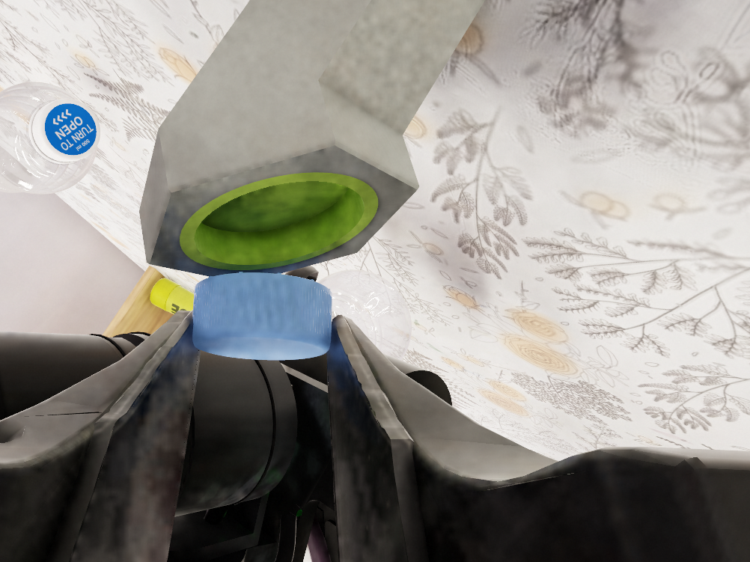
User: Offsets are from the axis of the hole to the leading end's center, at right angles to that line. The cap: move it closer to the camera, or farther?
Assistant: Closer
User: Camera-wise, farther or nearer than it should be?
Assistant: Farther
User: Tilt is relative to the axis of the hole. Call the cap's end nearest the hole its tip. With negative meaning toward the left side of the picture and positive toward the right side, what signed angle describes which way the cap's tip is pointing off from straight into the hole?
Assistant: +14°
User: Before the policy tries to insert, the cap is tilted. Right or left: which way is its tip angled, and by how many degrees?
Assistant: Right, 14 degrees
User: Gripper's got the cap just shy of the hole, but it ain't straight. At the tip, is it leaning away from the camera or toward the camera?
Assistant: Toward
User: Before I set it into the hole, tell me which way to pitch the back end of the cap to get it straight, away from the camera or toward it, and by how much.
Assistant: Toward the camera by 4°
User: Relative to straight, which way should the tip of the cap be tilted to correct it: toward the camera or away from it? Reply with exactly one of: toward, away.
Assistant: away
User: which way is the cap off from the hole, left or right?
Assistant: left
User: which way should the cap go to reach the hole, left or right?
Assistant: right
